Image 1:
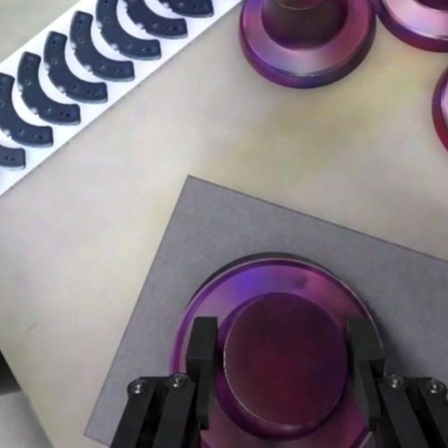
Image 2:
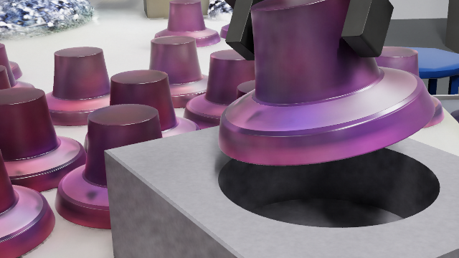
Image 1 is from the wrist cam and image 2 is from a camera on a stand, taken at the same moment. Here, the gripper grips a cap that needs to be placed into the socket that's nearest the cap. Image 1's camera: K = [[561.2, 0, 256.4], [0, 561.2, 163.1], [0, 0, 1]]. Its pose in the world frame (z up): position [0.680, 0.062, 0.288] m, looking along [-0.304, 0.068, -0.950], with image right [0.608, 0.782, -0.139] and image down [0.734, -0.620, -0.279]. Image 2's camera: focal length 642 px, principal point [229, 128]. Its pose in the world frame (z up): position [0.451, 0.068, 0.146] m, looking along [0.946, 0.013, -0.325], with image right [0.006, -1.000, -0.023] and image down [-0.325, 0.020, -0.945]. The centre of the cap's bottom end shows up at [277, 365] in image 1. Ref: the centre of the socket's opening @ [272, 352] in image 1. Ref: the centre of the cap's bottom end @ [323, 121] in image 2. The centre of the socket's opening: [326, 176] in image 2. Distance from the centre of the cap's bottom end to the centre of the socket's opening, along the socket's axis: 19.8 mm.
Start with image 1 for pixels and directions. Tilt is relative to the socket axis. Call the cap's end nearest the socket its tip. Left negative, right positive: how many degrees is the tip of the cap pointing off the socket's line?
-9°
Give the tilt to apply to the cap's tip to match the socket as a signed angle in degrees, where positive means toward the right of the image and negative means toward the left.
+9°
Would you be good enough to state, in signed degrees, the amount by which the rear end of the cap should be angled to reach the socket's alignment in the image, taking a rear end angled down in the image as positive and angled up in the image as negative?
+6°
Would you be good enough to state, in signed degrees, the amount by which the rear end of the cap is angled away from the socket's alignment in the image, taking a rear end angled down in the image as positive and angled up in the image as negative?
-6°
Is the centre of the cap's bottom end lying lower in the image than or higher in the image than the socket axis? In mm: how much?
3.8 mm lower
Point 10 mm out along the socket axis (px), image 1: [269, 353]
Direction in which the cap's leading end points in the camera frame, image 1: [-0.02, 0.38, 0.92]
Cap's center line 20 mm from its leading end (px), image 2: [314, 69]
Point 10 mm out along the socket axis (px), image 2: [327, 151]
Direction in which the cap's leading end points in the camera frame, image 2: [0.21, 0.93, 0.31]
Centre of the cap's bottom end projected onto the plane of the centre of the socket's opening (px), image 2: [321, 171]
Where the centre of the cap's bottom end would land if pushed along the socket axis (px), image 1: [282, 362]
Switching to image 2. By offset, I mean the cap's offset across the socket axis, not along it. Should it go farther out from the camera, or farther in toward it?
Farther in toward the camera, 5.3 mm.
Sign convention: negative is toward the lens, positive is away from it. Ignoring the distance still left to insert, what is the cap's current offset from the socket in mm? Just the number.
5.3
